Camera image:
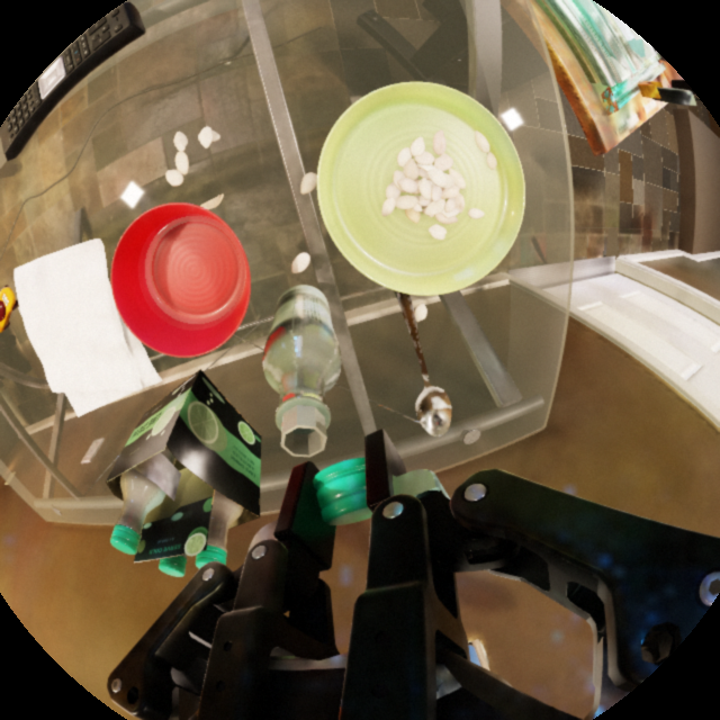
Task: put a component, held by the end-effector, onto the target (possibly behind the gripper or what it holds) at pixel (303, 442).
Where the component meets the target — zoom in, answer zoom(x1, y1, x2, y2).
zoom(250, 390, 420, 560)
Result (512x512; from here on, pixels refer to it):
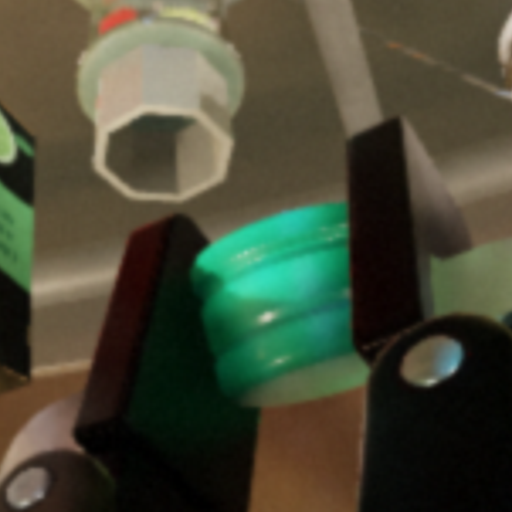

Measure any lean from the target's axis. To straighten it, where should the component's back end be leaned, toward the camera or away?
It should be leaned toward the camera.

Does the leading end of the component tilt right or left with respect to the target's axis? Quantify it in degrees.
Left, 8°

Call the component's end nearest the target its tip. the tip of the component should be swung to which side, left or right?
right

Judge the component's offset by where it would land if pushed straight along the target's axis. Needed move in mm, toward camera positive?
-5.6 mm

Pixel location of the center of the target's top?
(163, 155)

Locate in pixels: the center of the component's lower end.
(293, 248)

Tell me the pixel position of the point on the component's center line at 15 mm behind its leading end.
(330, 364)

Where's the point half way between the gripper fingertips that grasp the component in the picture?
(306, 238)

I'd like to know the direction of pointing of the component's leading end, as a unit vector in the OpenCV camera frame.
[-0.29, -0.72, 0.63]

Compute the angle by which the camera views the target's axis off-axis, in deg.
46°

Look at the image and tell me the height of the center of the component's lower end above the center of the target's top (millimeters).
23.2 mm

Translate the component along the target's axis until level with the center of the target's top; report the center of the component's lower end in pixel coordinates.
(270, 117)

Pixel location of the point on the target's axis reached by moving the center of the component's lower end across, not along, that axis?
(169, 287)
